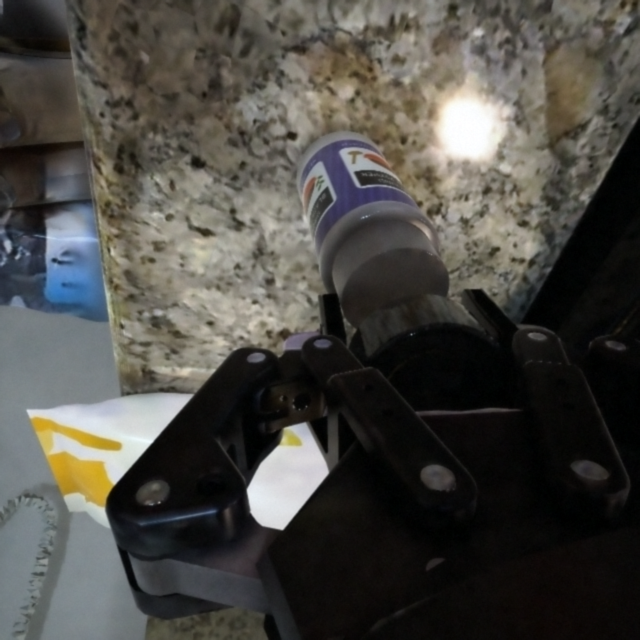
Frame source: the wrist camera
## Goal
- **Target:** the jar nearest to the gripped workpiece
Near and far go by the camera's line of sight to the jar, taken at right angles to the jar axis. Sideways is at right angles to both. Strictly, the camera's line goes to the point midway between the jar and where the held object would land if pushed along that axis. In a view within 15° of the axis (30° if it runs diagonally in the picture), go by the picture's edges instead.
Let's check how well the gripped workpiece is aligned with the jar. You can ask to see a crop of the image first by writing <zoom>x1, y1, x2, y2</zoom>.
<zoom>300, 210, 560, 470</zoom>
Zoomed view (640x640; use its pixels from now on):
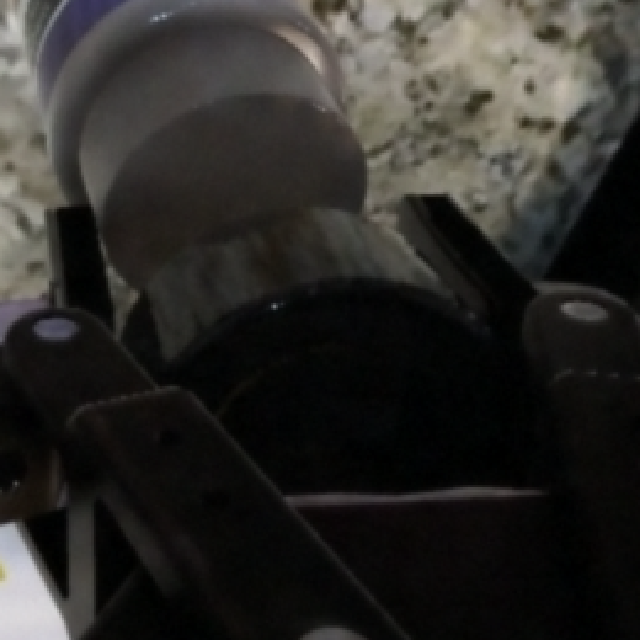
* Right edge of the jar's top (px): [366, 153]
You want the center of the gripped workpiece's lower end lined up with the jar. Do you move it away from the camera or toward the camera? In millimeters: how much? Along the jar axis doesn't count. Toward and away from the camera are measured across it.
6.9 mm toward
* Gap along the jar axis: 24.3 mm
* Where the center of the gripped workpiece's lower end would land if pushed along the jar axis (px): [234, 251]
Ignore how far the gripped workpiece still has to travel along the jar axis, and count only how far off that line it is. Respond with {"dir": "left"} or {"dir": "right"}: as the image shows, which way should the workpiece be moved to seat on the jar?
{"dir": "right"}
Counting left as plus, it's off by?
2.5 mm
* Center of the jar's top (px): [236, 211]
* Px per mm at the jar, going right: 7.2
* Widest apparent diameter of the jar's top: 276 px
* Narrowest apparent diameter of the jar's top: 205 px
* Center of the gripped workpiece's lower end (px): [285, 368]
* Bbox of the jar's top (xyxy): [101, 92, 369, 314]
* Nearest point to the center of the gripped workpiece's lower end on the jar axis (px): [289, 327]
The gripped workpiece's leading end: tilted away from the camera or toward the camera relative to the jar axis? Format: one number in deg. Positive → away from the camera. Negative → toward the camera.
17
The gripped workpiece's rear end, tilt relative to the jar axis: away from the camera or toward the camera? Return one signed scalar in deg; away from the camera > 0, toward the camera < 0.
-17
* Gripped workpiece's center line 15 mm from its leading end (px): [316, 430]
